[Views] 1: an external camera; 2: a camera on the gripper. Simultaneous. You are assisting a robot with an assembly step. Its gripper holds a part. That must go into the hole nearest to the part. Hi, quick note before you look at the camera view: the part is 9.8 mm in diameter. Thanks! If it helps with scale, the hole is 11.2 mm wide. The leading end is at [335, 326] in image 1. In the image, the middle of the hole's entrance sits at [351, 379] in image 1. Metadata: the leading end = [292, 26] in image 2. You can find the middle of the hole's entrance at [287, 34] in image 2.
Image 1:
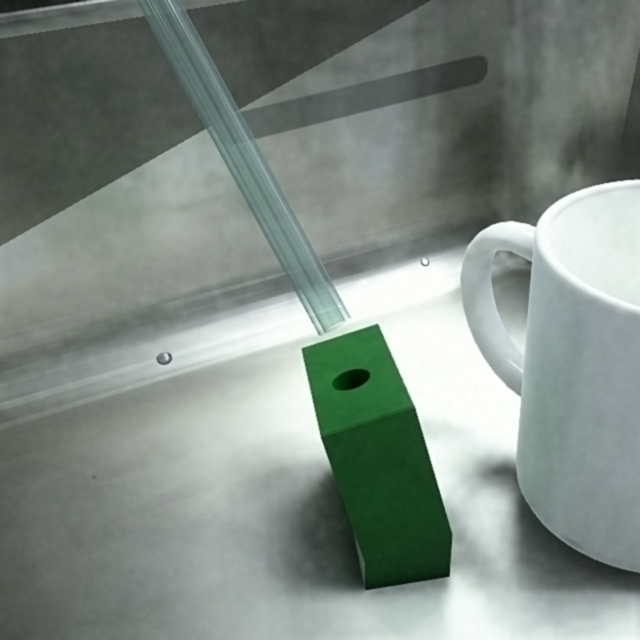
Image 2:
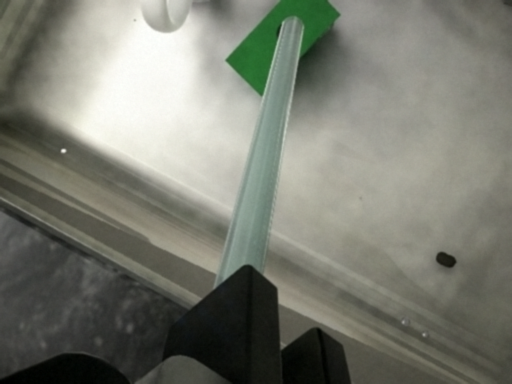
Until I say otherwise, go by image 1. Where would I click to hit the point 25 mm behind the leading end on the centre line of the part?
[291, 245]
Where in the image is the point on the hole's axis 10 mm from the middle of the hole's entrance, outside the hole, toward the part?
[341, 349]
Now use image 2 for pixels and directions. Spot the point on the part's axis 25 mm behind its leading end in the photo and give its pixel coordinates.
[288, 45]
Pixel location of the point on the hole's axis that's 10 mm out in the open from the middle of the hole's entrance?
[287, 33]
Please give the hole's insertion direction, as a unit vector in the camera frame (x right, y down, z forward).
[0.06, -0.24, 0.97]
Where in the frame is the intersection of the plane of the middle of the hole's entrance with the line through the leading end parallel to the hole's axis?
[292, 27]
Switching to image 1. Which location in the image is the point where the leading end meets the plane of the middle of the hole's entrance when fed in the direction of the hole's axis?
[354, 385]
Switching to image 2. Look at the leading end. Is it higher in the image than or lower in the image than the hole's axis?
Higher
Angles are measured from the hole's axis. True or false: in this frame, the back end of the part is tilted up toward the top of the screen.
False
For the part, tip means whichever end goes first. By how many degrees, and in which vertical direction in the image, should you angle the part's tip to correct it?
19° down
